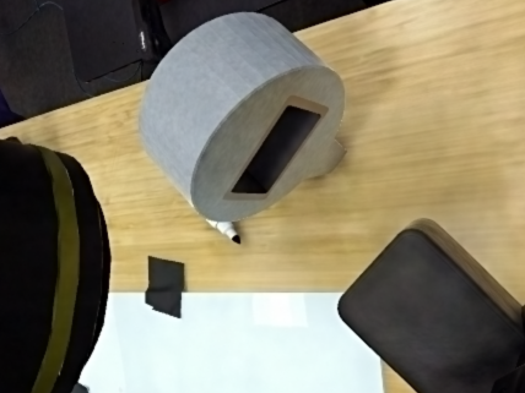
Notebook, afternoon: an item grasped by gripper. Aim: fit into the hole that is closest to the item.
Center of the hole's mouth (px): (276, 153)
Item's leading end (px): (375, 257)
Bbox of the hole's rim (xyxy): [229, 102, 322, 194]
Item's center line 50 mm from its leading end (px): (464, 342)
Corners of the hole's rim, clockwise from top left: (288, 102), (322, 115), (267, 193), (229, 194)
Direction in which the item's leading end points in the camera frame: [-0.71, -0.69, 0.16]
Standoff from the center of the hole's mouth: 82.1 mm
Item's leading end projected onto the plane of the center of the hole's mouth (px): (255, 135)
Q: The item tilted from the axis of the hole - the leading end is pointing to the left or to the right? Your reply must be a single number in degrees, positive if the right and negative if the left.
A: -1.4
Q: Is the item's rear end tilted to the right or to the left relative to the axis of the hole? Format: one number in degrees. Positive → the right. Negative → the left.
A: 1.4
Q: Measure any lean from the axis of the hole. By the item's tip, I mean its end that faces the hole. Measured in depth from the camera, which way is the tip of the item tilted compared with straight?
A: Toward the camera
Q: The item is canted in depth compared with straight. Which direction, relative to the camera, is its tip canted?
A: Toward the camera
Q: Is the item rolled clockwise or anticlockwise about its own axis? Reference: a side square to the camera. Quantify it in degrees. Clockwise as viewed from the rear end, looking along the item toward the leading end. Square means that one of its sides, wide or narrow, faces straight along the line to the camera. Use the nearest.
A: Anticlockwise, 20.9°
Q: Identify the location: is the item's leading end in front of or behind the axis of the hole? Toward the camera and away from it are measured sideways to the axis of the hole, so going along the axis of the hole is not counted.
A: In front
